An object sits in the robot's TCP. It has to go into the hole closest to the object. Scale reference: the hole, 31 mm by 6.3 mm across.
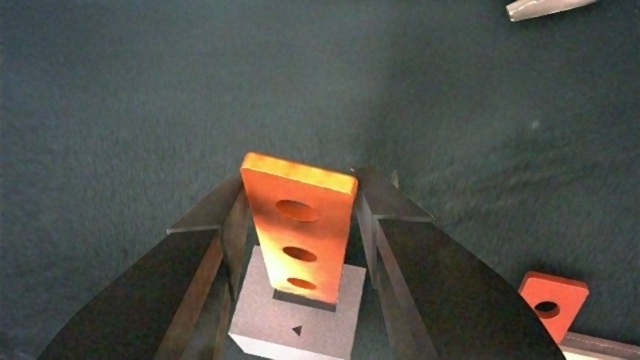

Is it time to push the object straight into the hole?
Not yet. Turn the object 2 degrees counterclockwise, as seen from its tail end. Then slide it straight in.
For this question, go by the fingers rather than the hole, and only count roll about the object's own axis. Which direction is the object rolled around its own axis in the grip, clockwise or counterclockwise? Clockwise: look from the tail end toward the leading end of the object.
clockwise
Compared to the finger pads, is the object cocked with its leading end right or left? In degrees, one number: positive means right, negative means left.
-3
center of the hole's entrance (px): (305, 299)
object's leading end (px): (304, 290)
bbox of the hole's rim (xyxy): [272, 286, 337, 312]
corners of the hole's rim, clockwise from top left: (275, 286), (337, 299), (335, 312), (272, 298)
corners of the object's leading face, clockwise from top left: (275, 276), (337, 293), (335, 304), (272, 287)
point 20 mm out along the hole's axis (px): (303, 287)
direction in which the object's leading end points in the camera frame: [-0.02, 0.48, 0.88]
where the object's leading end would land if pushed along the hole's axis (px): (305, 299)
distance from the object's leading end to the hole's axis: 0.5 mm
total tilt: 1 degree
